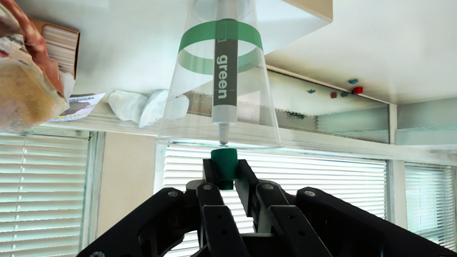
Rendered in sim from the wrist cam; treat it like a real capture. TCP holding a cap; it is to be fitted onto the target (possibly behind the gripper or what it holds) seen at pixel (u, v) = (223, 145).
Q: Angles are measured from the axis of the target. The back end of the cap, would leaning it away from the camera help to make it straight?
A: Yes

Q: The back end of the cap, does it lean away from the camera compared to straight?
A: No

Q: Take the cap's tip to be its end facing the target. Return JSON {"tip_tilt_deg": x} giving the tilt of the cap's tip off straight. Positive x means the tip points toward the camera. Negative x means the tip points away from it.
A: {"tip_tilt_deg": -8}

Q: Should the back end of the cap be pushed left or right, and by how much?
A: Left, 5°

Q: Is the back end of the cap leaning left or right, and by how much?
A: Right, 5°
